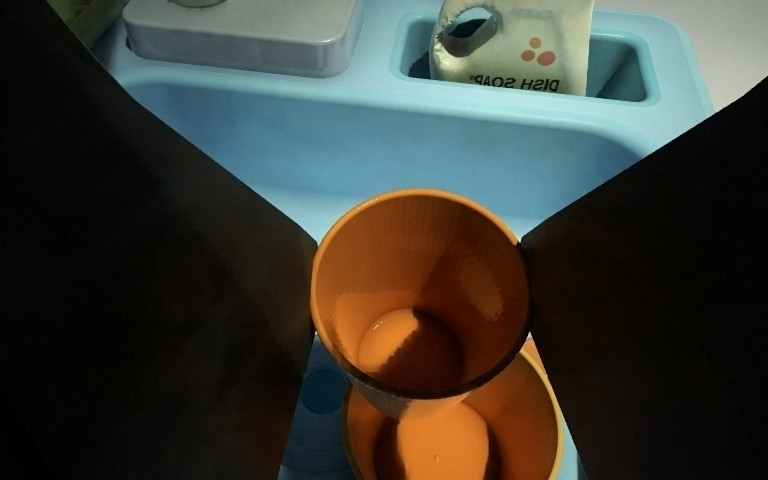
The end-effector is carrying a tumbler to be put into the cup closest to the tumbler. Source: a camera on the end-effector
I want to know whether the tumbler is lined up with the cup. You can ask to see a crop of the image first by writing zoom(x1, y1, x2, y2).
zoom(100, 30, 550, 480)
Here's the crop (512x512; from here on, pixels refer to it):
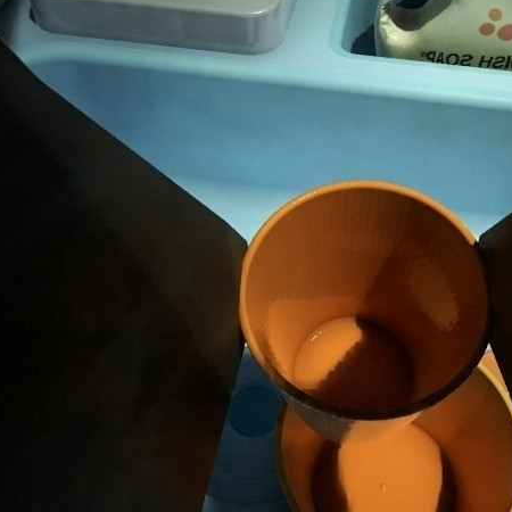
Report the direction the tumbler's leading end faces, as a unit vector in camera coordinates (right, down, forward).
[0.00, 0.47, 0.88]
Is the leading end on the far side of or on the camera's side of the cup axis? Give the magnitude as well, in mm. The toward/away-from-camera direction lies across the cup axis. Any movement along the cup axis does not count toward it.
far side, 8.2 mm
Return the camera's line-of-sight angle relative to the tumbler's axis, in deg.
16°
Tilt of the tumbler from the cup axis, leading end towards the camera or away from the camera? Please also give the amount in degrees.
away, 8°
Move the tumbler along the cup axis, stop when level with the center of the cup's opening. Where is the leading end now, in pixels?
(351,390)
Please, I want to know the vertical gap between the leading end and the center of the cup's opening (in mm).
7.0 mm
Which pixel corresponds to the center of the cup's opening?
(400,438)
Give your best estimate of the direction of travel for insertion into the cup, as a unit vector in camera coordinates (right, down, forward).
[-0.02, 0.59, 0.80]
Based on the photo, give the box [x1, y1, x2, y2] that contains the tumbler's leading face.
[287, 317, 417, 445]
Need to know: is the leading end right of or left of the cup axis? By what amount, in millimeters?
left, 13.7 mm
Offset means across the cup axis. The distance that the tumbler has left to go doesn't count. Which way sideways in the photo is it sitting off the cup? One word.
left
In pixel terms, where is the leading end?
(352,378)
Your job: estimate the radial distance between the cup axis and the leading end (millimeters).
16.0 mm
